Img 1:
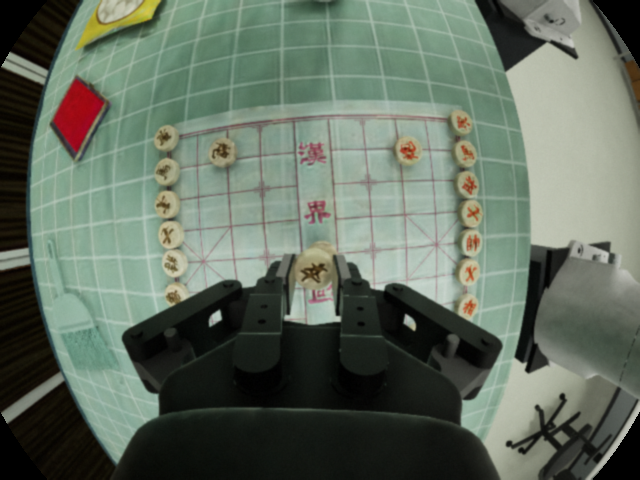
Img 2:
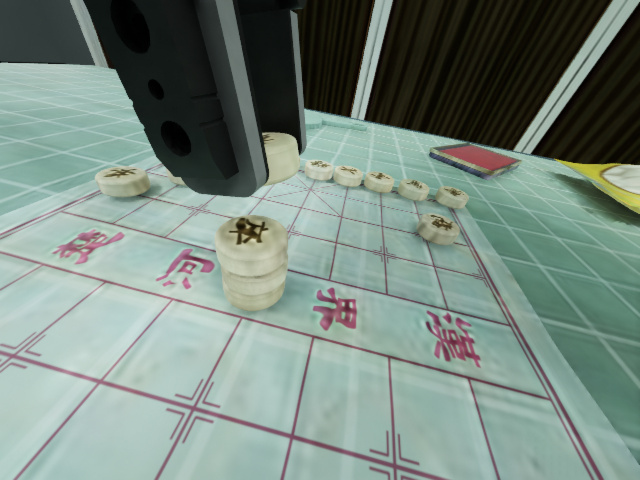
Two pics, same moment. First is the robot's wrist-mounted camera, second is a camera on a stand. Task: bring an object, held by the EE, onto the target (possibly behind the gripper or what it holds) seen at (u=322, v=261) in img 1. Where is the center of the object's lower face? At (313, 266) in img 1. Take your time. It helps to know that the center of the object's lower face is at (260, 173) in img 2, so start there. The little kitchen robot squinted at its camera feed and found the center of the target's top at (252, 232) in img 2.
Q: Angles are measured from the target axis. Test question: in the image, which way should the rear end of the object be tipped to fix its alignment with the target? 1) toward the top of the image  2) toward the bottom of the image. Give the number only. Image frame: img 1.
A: 1
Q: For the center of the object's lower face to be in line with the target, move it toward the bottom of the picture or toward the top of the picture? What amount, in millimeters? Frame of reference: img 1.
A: down, 0.5 mm
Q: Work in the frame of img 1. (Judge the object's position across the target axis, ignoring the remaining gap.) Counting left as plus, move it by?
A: -5.8 mm
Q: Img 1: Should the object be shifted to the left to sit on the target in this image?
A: No
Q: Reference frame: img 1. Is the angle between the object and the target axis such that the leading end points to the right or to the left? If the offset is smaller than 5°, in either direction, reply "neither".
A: neither
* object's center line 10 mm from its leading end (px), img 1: (313, 272)
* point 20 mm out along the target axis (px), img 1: (323, 266)
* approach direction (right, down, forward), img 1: [-0.01, -0.09, 1.00]
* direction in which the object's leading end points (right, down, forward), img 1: [-0.01, -0.28, 0.96]
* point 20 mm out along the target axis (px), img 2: (250, 179)
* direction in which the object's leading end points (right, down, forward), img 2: [0.05, 0.81, 0.58]
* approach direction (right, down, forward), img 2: [-0.15, 0.77, 0.62]
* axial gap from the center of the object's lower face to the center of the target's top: 19.7 mm
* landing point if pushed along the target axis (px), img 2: (261, 224)
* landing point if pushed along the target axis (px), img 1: (314, 260)
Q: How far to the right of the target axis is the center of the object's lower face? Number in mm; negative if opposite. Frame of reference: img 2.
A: 3.1
